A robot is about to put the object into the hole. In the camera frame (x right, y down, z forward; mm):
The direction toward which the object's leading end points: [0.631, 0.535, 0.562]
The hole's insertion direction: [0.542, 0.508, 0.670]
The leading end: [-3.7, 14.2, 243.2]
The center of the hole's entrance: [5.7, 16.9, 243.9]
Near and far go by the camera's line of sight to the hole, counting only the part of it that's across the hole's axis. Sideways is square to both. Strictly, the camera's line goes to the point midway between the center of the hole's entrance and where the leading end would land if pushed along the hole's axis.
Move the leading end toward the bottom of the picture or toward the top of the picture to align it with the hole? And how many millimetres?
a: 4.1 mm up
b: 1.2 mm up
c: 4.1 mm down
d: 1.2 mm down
a
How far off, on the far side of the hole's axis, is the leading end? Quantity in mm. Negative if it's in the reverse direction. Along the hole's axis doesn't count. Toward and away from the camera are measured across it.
5.6
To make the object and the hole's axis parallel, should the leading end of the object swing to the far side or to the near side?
far side
